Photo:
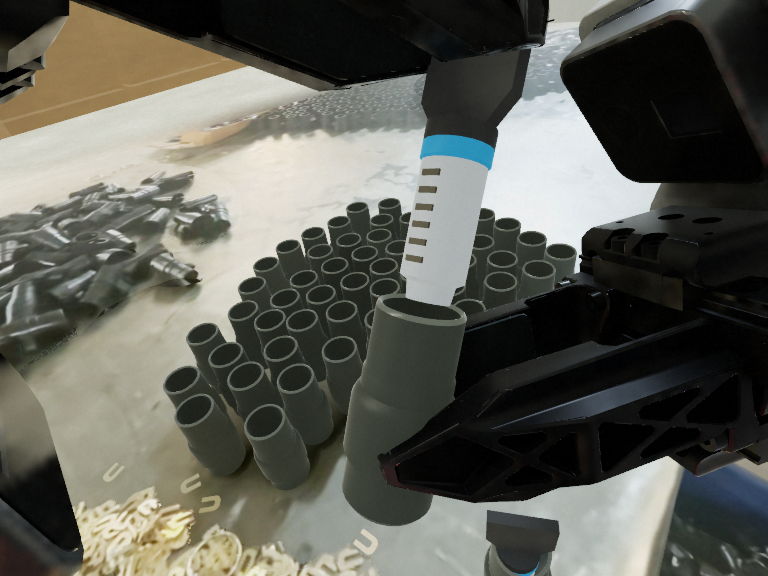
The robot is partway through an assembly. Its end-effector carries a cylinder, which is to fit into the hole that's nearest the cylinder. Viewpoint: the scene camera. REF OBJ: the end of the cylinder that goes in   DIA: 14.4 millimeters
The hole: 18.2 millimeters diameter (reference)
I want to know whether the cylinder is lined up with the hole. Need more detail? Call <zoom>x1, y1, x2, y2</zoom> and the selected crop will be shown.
<zoom>280, 60, 600, 380</zoom>
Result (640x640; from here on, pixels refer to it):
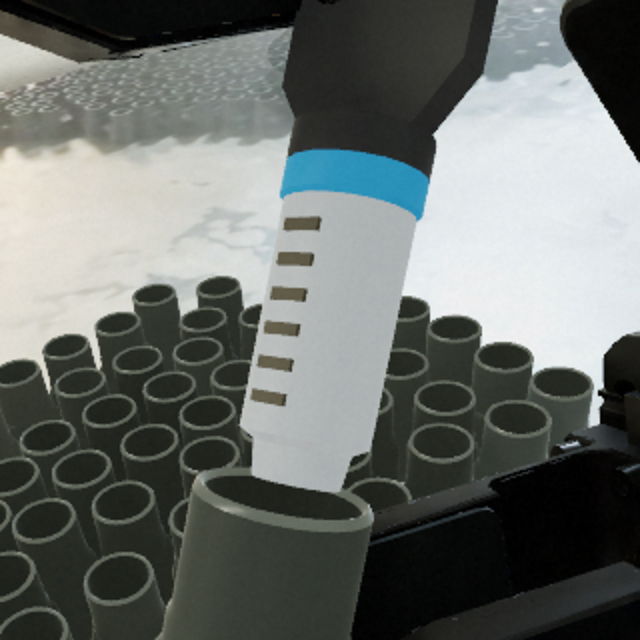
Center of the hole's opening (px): (283, 492)
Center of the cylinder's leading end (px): (295, 482)
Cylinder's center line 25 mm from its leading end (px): (339, 257)
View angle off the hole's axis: 76.0°
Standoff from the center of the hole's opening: 2.0 mm
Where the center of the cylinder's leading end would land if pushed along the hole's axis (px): (292, 499)
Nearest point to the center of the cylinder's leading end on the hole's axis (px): (286, 476)
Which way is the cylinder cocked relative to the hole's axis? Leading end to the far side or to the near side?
Near side
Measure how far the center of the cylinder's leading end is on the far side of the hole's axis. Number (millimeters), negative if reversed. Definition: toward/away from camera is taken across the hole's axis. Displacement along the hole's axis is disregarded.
-2.4
